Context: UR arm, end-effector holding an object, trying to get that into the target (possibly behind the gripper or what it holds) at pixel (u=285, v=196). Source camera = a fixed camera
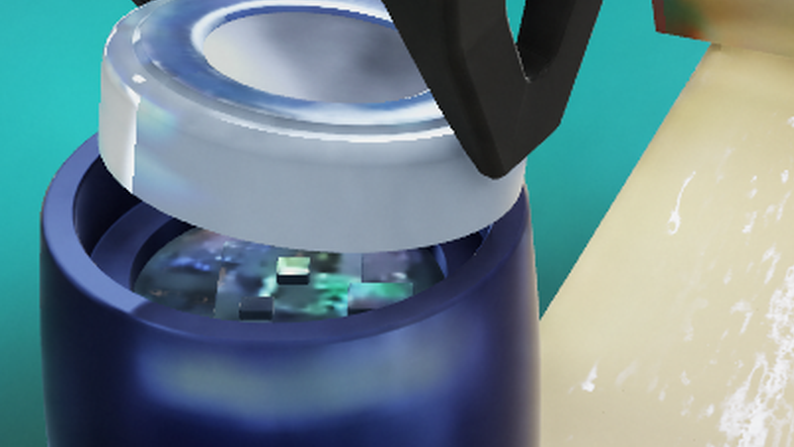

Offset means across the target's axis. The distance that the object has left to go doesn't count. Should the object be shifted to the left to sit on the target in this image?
Yes
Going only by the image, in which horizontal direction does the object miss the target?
Rightward
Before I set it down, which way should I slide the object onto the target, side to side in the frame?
Left
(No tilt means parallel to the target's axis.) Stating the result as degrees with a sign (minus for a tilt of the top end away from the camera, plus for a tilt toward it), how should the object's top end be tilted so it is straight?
+7°
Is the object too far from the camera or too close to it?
Too close to the camera, by 8.1 mm.
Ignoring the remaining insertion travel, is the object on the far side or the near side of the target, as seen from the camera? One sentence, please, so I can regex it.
It is on the near side.
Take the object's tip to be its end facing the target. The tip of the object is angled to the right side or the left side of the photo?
It is angled to the left side.
